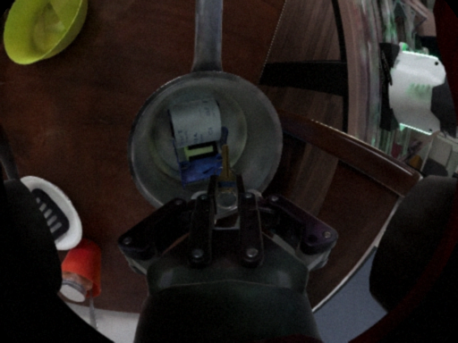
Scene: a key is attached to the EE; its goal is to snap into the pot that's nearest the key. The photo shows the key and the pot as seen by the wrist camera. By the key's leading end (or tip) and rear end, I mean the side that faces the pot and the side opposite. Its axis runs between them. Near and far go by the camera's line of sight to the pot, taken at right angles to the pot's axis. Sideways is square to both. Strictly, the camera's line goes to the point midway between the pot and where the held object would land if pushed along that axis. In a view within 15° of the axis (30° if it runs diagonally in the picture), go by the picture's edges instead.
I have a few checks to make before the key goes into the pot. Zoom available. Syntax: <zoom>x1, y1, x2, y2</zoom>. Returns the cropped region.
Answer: <zoom>100, 10, 380, 290</zoom>
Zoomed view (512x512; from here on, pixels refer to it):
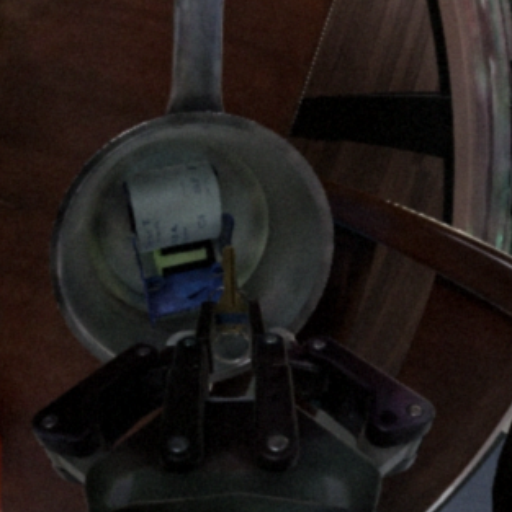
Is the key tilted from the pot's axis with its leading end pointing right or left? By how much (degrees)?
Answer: 15° right
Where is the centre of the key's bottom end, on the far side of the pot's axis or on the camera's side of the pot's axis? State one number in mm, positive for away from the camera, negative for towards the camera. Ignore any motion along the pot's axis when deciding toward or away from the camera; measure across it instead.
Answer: +35
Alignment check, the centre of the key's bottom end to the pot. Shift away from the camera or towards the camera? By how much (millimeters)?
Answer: 35 mm towards
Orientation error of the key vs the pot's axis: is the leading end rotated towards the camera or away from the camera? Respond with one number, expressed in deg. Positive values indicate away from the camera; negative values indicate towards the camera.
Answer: +9
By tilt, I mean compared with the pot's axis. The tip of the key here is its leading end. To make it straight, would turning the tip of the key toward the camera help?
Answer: Yes
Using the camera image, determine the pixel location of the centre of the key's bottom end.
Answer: (230, 325)
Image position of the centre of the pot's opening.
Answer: (202, 267)
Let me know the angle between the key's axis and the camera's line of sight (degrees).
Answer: 30
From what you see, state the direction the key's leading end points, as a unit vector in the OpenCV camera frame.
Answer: [-0.01, -0.43, 0.90]
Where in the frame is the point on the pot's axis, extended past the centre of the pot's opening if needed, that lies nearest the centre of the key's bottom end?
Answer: (205, 272)
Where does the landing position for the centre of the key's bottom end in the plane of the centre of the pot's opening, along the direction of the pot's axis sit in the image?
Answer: (226, 319)
